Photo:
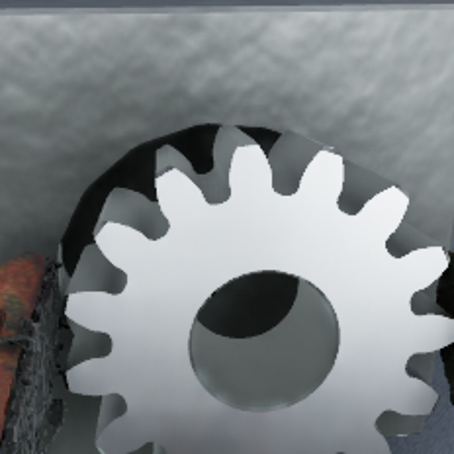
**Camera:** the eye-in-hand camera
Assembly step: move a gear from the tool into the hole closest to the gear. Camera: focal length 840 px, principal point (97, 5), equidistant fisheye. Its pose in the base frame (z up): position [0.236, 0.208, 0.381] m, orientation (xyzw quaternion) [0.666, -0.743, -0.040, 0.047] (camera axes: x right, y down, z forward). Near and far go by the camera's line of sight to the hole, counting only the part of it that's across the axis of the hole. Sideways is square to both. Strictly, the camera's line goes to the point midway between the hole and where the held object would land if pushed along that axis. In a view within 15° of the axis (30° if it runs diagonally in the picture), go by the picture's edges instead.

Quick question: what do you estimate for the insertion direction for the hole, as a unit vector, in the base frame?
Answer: [0.00, 0.00, -1.00]
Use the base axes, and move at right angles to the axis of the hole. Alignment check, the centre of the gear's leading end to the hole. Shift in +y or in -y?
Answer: +y
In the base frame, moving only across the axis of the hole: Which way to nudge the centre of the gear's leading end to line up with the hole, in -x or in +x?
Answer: -x
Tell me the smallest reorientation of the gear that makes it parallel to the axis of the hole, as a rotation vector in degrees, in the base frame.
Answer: [4, -12, 0]
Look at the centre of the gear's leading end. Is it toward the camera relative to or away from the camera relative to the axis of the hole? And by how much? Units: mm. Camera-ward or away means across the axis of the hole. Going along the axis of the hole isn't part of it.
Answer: toward, 0.2 mm
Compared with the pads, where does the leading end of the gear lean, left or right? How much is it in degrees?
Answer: 0 degrees
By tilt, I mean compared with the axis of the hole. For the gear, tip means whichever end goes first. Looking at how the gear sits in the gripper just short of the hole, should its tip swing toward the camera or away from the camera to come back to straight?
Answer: Its tip should swing 12° toward the camera.
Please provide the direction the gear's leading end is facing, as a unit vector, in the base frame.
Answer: [-0.21, -0.06, -0.98]
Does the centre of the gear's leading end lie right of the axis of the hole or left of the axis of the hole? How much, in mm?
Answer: right, 2.9 mm
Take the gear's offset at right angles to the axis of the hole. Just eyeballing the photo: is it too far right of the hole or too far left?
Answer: It's too far right.
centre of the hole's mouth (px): (214, 274)
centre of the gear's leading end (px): (241, 283)
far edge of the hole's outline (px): (260, 393)
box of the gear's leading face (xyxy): [82, 125, 397, 427]
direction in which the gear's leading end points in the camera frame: [0.07, 0.08, 0.99]
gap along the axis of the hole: 5.8 mm
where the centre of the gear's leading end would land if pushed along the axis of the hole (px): (234, 265)
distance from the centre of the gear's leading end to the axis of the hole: 2.9 mm
